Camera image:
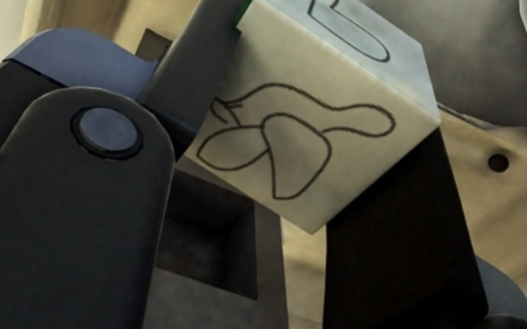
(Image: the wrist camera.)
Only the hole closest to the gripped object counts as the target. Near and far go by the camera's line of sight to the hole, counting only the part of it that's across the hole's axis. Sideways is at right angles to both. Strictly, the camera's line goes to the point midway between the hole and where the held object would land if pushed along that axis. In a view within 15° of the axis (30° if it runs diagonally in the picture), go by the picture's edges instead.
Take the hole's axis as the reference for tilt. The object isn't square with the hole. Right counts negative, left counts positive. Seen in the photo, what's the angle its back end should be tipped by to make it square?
2.4°
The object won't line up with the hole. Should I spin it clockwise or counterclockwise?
Spin it 13.5° counterclockwise.
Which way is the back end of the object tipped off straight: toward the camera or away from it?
The back end is tipped toward the camera.
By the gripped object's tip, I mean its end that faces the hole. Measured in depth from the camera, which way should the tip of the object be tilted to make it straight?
Toward the camera
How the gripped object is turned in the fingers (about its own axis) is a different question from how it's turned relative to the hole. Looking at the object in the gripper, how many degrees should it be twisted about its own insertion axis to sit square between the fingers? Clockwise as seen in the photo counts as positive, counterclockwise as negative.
-5.5°
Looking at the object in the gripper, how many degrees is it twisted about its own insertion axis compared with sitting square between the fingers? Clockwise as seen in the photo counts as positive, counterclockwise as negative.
5.5°
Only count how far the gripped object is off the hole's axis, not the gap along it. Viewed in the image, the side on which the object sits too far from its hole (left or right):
Right
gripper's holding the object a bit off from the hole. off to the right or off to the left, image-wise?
to the right
